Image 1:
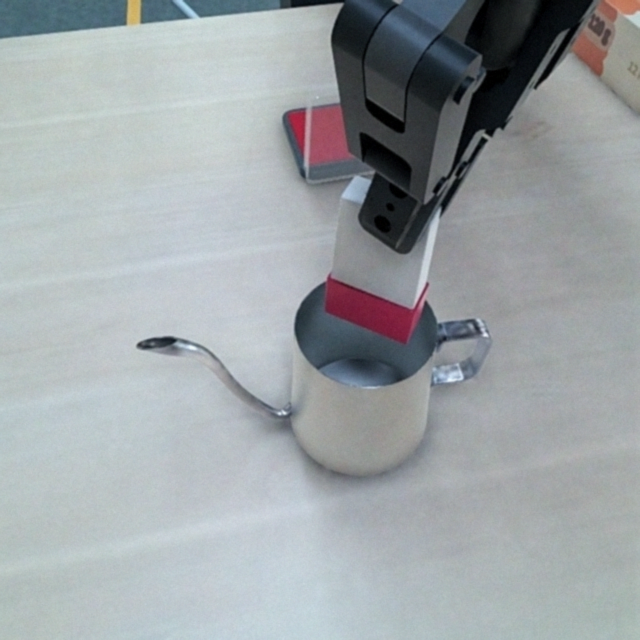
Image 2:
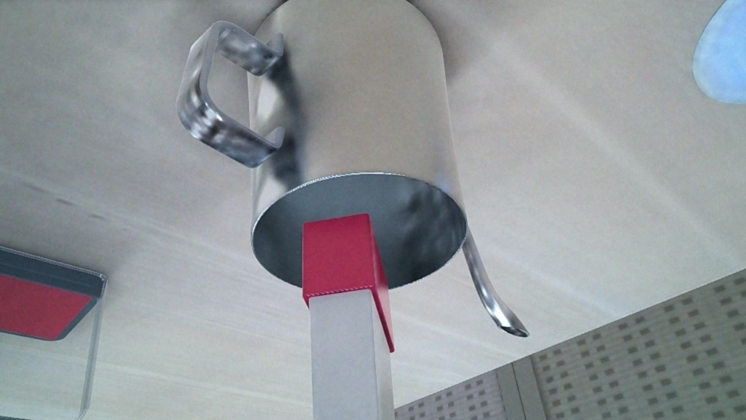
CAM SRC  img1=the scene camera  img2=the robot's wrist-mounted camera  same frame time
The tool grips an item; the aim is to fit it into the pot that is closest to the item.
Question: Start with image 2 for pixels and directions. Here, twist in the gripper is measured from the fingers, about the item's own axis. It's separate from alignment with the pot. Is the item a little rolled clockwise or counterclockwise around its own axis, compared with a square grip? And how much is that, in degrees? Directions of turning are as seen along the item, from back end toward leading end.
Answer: counterclockwise, 9.1°
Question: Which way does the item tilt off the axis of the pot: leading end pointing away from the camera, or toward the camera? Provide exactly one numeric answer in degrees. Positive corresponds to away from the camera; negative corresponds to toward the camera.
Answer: +2.3
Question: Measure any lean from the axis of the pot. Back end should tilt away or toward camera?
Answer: away
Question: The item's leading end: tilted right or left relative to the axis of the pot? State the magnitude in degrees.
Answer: right, 0.5°
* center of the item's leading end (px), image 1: (372, 313)
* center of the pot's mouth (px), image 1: (365, 326)
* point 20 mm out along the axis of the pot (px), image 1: (368, 296)
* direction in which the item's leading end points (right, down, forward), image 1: [-0.03, 0.60, 0.80]
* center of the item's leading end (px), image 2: (348, 257)
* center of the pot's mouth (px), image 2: (360, 242)
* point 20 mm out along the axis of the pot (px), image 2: (365, 303)
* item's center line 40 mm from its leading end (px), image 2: (356, 394)
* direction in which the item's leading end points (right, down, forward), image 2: [-0.07, -0.77, 0.63]
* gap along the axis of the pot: 5 mm
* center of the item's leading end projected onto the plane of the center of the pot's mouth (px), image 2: (347, 242)
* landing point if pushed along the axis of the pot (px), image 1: (371, 321)
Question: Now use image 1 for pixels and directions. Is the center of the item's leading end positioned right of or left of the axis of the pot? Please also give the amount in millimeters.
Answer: right, 2 mm
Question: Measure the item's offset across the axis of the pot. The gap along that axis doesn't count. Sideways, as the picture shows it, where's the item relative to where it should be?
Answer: Too far right
